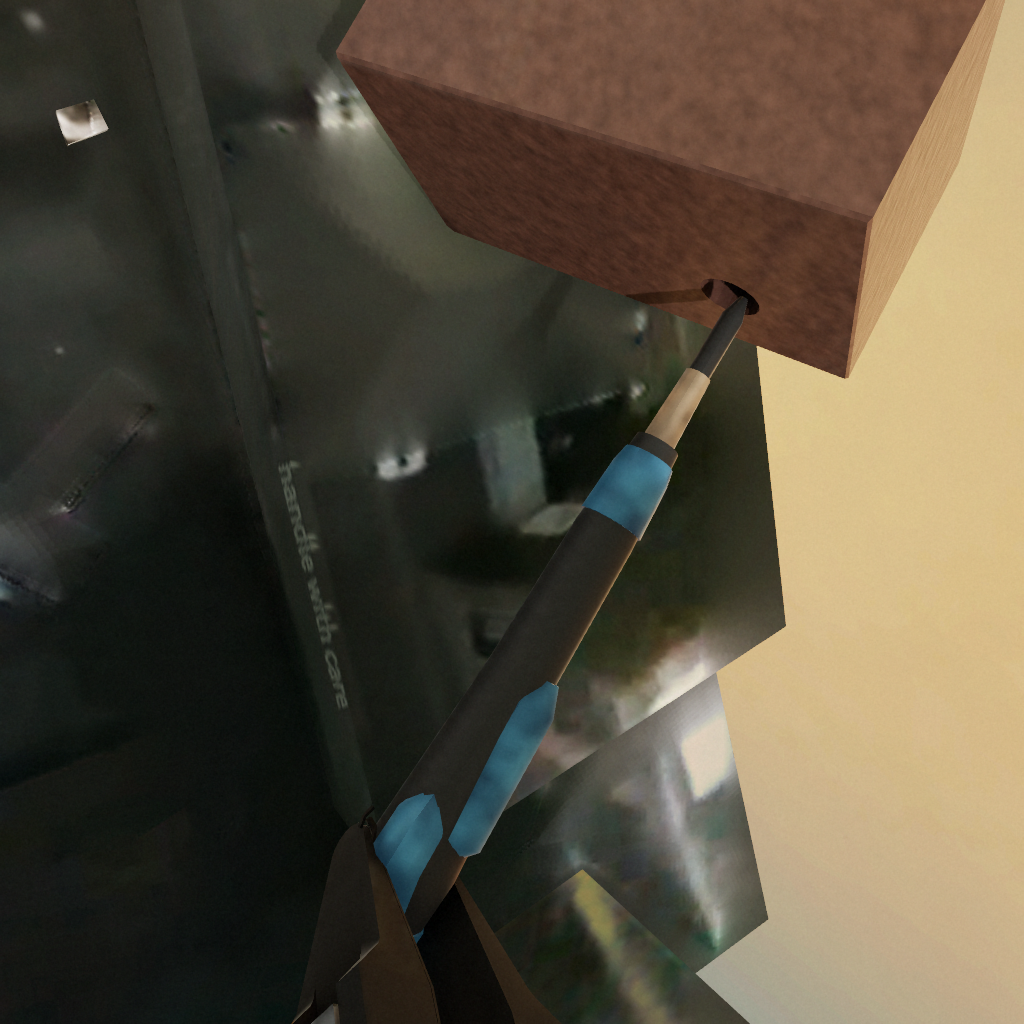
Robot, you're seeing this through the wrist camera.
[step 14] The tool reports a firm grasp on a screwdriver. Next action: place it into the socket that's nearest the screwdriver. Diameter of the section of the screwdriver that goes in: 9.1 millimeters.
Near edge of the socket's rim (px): (735, 285)

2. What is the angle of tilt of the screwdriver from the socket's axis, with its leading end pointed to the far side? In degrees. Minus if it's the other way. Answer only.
1
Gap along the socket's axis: 1.7 mm
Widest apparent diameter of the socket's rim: 64 px
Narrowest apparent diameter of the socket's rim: 25 px
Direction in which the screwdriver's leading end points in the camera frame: [0.52, -0.85, 0.09]
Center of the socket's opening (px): (729, 297)
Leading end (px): (743, 298)
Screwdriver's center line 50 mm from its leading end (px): (598, 543)

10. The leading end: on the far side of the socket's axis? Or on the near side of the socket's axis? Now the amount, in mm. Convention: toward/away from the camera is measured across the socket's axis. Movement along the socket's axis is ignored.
Near side, 6.2 mm

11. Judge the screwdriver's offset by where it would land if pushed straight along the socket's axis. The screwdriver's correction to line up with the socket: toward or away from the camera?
Away
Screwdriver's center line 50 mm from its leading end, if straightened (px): (610, 550)

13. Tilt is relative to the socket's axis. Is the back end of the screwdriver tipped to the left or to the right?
left

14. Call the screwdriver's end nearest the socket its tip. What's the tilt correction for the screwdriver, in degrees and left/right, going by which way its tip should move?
3° left
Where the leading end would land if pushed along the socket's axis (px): (748, 290)
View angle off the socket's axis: 68°
